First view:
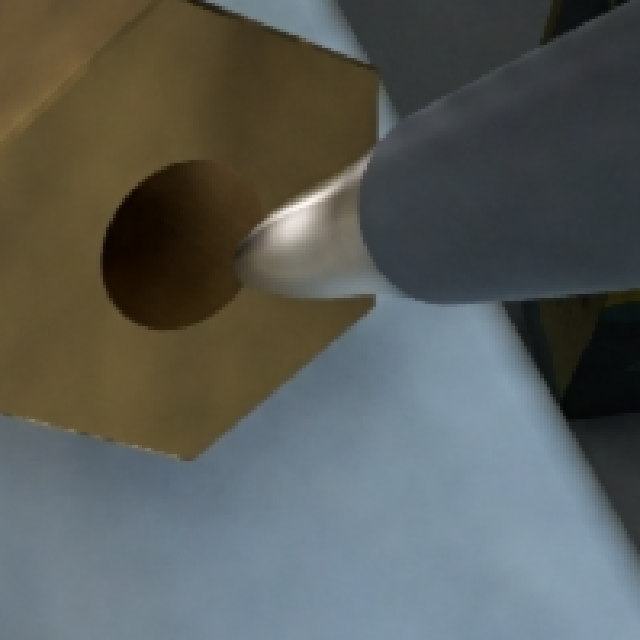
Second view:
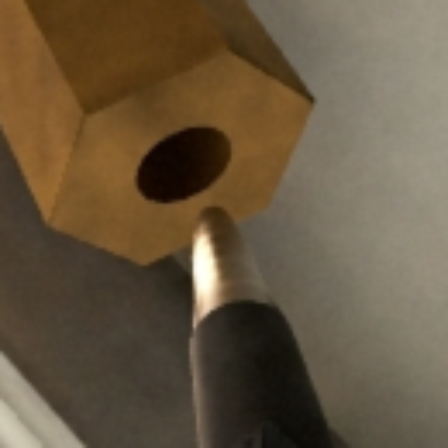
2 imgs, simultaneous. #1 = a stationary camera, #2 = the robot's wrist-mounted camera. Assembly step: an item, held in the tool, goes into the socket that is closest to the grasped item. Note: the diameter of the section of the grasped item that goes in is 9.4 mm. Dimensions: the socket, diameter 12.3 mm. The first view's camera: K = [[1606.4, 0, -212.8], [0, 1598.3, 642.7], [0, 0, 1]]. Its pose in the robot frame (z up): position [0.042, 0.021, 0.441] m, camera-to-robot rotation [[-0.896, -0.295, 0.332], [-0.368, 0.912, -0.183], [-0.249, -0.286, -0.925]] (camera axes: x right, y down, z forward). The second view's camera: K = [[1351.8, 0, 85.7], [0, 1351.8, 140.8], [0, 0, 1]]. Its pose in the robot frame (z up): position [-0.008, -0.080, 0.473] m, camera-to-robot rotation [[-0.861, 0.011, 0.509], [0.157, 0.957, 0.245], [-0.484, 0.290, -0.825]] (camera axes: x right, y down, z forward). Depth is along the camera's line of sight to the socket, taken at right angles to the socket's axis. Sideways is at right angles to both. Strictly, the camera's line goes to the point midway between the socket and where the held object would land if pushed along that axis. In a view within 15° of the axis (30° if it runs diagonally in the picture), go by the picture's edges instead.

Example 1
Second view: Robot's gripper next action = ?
Tilt the item's rear end 9.0 deg to the right and 23.5 deg away from the viewer, pivoting on its leading end. Move the item 0.21 cm away from the viewer. Then push it straight in.
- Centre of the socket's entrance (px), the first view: (182, 247)
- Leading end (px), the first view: (257, 262)
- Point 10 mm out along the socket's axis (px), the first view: (247, 292)
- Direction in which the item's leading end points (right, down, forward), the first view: [-0.13, -0.11, 0.99]
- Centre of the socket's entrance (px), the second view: (183, 165)
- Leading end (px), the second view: (212, 218)
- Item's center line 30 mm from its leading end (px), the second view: (251, 384)
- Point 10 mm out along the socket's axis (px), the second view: (218, 225)
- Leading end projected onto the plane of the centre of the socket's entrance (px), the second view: (177, 156)
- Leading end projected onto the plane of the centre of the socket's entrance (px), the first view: (189, 217)
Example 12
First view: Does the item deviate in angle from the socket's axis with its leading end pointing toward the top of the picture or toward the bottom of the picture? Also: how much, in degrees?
Down, 18.0 deg
